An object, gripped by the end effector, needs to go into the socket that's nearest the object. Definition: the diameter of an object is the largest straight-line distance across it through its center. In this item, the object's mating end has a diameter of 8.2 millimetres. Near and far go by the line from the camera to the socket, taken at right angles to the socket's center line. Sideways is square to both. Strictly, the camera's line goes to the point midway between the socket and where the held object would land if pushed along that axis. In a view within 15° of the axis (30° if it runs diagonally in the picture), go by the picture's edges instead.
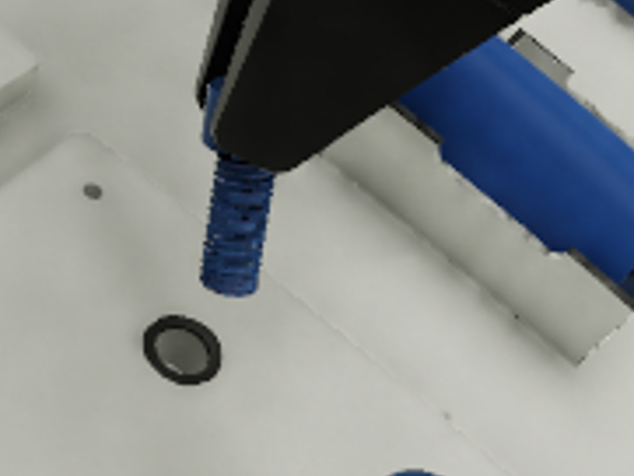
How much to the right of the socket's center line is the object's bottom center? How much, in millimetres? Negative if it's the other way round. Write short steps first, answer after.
Bottom at (228, 284), socket at (183, 349)
Gap along the axis ≈ 17.7 mm
Pushed straight in, it lands at (184, 353)
Its miss has a component of 3.0 px to the right
Scale that way ≈ 6.62 px/mm
Offset = 3.0 / 6.62 = 0.5 mm
Answer: 0.5

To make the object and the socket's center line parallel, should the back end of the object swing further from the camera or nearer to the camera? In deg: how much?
19 degrees nearer
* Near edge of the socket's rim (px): (171, 369)
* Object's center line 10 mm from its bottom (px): (238, 219)
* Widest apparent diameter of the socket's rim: 58 px
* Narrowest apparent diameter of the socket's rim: 45 px
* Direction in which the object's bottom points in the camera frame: [-0.18, 0.79, 0.59]
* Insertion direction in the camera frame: [-0.44, 0.43, 0.79]
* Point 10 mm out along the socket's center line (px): (206, 312)
